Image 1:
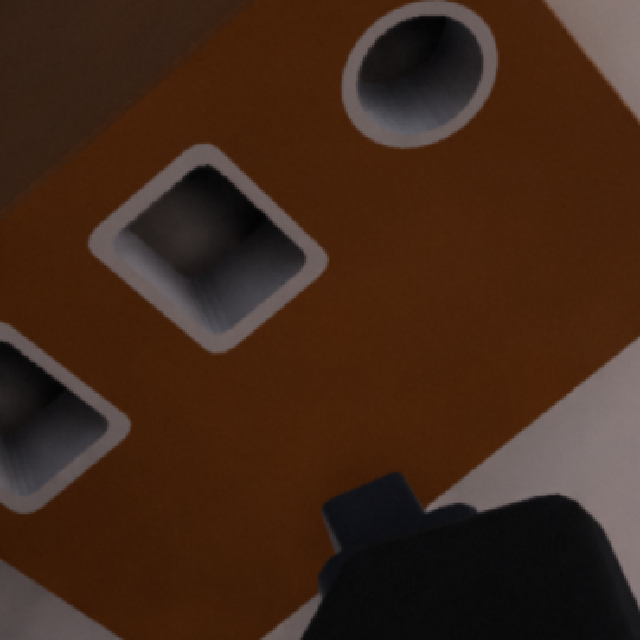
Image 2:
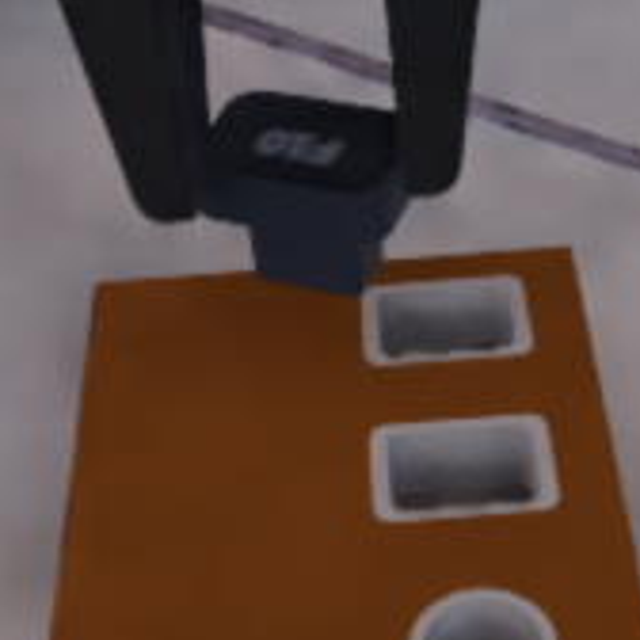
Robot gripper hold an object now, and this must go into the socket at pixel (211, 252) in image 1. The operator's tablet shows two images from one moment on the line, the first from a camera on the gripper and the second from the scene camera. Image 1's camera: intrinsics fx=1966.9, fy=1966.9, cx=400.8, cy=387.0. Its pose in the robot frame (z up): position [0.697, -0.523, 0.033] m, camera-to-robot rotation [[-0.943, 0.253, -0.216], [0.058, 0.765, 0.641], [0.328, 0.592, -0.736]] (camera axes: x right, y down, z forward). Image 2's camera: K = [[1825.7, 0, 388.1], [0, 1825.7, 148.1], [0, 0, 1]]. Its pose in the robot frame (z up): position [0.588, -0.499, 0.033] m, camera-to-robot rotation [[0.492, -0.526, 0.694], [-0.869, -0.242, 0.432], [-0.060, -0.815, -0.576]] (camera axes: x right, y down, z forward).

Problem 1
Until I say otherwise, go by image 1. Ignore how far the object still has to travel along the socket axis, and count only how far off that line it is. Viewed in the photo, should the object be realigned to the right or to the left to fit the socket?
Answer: Left
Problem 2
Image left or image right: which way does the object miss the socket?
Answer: Image right
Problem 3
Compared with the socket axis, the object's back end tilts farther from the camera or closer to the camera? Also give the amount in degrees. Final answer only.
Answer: Farther, 1°
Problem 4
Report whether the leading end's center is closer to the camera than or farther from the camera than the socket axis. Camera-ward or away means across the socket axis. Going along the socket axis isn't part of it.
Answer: Farther
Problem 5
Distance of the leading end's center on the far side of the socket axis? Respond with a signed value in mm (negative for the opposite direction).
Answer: 9.6
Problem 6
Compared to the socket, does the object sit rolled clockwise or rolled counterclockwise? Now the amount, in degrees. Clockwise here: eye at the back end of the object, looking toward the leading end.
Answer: Clockwise, 24°
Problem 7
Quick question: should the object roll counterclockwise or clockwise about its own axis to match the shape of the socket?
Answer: Counterclockwise
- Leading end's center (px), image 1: (375, 533)
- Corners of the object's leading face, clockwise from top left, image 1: (318, 503), (402, 468), (428, 561), (349, 596)
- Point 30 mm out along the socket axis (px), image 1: (352, 549)
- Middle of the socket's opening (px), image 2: (462, 466)
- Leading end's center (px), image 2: (320, 264)
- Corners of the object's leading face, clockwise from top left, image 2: (282, 231), (387, 251), (360, 299), (252, 278)
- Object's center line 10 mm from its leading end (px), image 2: (305, 157)
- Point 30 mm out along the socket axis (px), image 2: (446, 160)
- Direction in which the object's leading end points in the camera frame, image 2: [0.08, 0.80, 0.60]
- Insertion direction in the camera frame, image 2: [0.06, 0.82, 0.58]
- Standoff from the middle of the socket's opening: 20.4 mm
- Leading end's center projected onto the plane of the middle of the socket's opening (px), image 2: (341, 462)
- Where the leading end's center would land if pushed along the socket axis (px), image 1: (281, 342)
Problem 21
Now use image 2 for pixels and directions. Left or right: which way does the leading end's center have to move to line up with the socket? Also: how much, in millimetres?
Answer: Right, 9.6 mm
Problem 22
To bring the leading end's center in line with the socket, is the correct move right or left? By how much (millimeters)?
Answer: Right, 9.6 mm
